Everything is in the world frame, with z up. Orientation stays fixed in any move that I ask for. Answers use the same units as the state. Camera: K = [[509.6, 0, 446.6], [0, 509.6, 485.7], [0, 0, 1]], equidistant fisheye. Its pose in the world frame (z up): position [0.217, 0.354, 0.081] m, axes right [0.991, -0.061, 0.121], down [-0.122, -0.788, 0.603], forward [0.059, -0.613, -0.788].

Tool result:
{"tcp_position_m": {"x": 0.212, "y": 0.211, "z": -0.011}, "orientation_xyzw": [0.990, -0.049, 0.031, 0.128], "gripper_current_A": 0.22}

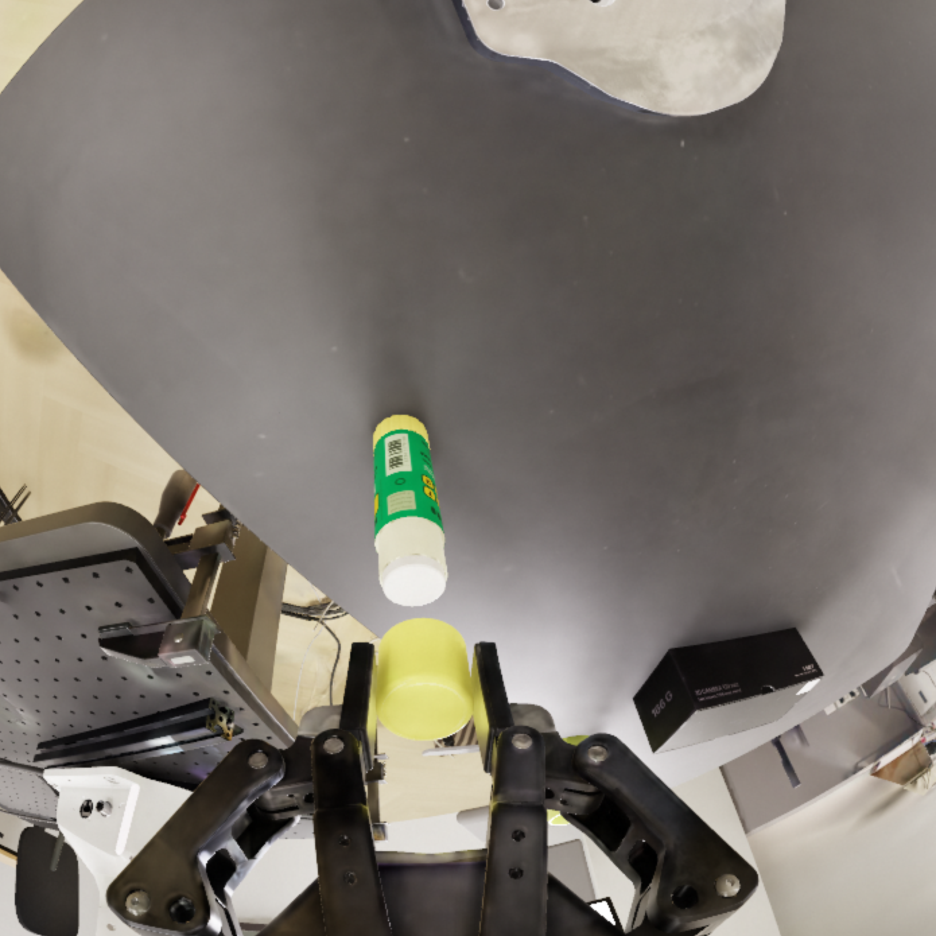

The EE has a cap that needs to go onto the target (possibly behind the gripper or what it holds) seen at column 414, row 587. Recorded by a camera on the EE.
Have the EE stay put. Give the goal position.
{"x": 0.212, "y": 0.211, "z": -0.011}
